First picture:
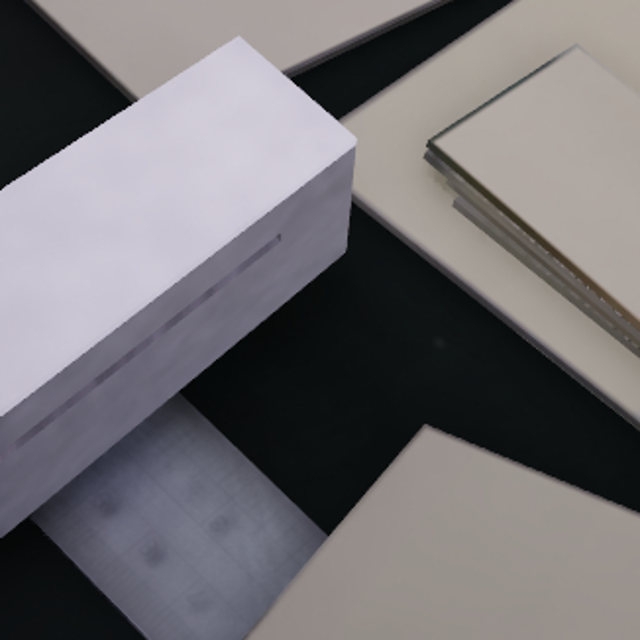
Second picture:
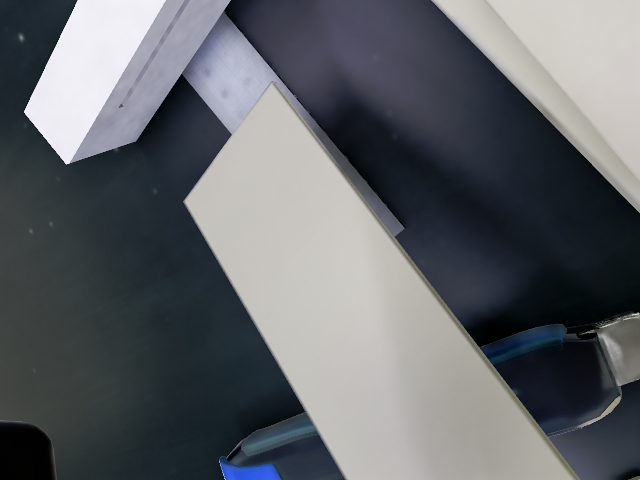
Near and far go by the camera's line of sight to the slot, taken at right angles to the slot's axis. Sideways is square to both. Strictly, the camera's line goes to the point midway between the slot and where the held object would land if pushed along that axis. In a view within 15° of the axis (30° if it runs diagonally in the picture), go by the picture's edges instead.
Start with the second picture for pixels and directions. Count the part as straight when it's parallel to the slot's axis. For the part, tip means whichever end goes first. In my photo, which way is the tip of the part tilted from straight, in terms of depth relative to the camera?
Away from the camera
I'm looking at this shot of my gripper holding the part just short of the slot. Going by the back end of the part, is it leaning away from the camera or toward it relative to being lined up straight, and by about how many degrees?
Toward the camera, 24°
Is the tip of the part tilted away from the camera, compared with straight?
Yes
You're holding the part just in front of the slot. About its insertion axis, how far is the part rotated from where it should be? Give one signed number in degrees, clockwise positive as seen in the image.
+11°
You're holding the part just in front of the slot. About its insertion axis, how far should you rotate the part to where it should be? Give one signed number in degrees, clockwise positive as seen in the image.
-11°
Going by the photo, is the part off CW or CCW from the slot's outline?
It's off 11° CW.
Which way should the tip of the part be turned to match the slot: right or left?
Left
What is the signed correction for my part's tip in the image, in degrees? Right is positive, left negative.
-5°
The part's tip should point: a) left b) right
a
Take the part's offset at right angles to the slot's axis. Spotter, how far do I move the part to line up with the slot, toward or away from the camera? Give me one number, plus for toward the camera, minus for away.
+3.4 mm
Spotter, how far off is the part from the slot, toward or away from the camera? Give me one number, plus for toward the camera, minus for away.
-3.4 mm
